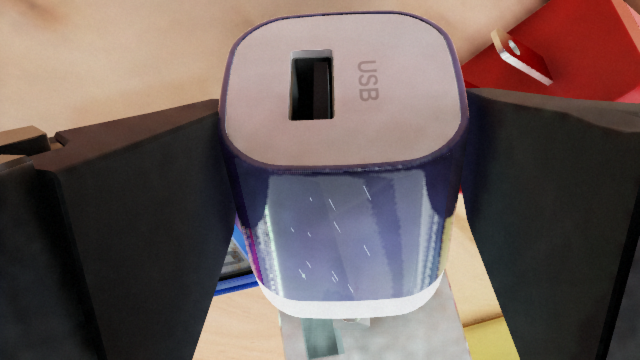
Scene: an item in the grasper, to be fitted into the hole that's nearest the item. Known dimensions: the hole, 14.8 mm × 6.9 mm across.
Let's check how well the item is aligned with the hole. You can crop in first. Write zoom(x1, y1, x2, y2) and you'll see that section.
zoom(230, 0, 590, 360)
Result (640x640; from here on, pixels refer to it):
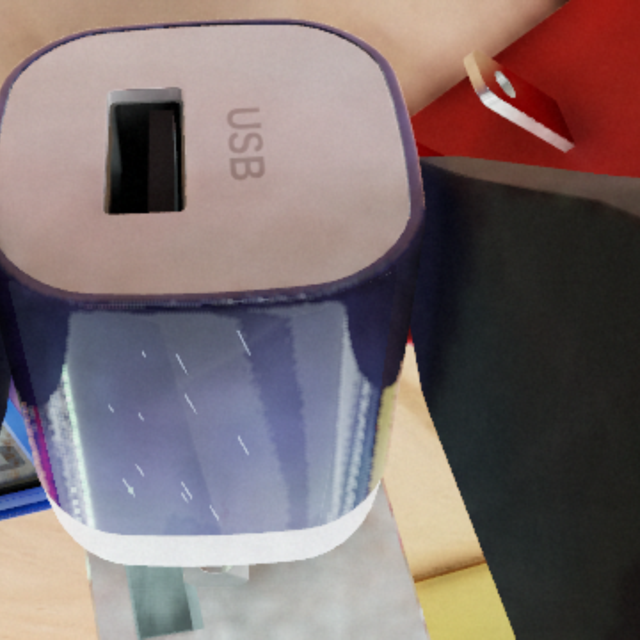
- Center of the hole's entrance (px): (158, 564)
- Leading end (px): (214, 525)
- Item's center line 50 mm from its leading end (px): (197, 154)
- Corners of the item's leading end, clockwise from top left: (183, 468), (241, 466), (248, 587), (185, 589)
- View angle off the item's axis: 31°
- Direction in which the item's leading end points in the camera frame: [0.06, 0.65, 0.76]
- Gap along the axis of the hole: 4.2 mm
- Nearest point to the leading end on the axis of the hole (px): (159, 551)
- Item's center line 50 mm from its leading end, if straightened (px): (263, 264)
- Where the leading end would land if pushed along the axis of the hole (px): (212, 539)

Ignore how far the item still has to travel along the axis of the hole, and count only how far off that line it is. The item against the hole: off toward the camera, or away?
away

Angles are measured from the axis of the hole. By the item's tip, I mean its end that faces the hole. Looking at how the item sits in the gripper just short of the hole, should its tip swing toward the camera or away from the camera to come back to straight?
Its tip should swing 10° away from the camera.

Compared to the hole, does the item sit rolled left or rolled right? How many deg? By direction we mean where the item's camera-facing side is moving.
Left, 10°

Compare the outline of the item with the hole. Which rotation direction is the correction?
Counterclockwise

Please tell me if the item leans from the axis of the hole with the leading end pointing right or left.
Right

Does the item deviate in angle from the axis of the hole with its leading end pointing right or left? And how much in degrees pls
Right, 6°

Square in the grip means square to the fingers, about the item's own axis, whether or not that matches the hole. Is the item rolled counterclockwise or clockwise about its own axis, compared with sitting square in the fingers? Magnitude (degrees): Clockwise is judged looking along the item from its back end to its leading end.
0°
